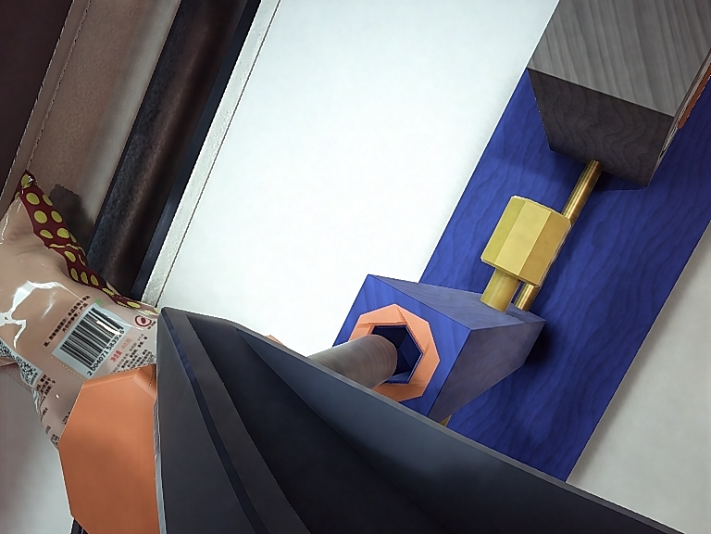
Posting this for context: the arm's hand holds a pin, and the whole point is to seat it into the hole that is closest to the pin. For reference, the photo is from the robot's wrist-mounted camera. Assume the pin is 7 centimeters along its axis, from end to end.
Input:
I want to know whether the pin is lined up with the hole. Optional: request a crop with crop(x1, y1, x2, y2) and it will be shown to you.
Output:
crop(320, 260, 470, 410)
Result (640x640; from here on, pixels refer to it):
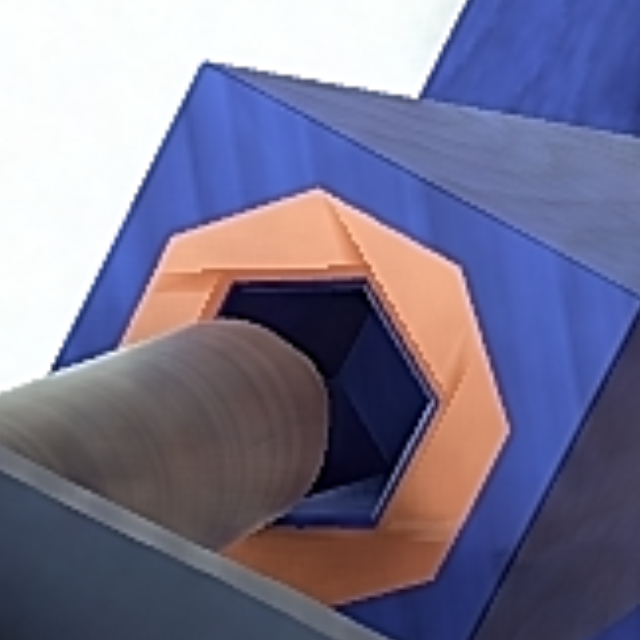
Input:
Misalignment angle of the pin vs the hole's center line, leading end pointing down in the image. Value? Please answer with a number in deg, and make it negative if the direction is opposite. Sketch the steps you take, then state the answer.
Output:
Leading end at (269, 404)
20 mm back along its center line: (90, 486)
If it were straight, that would be at (107, 435)
The difference has a component of 47.1 px down in the image
At about 24.07 px/mm, that's 47.1 / 24.07 = 2.0 mm
Its back end leans asin(2.0 / 20) = 6° that way, so its leading end points up in the image
Answer: -6
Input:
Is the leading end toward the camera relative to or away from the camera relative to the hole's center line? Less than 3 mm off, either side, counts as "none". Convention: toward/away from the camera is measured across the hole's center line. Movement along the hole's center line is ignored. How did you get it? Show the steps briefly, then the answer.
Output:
Leading end at (269, 404), hole at (299, 402)
Gap along the axis ≈ 2.3 mm
Pushed straight in, it lands at (284, 401)
Its miss has a component of 15.0 px away from the camera
Scale that way ≈ 18.72 px/mm
Offset = 15.0 / 18.72 = 0.8 mm
Answer: none
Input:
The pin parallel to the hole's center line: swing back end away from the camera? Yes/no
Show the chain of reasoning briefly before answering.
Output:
If it were straight, the pin would be seen about 20° from end-on
It's seen about 24° from end-on
Its back end leans 24 - 20 = 4° away from the camera, so its leading end points toward the camera
Answer: no
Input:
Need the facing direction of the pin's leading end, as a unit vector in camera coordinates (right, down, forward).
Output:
[0.42, -0.03, 0.91]
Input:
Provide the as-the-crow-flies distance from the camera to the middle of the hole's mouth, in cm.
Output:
12.6 cm
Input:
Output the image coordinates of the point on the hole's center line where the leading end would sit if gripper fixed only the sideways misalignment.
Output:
(284, 405)
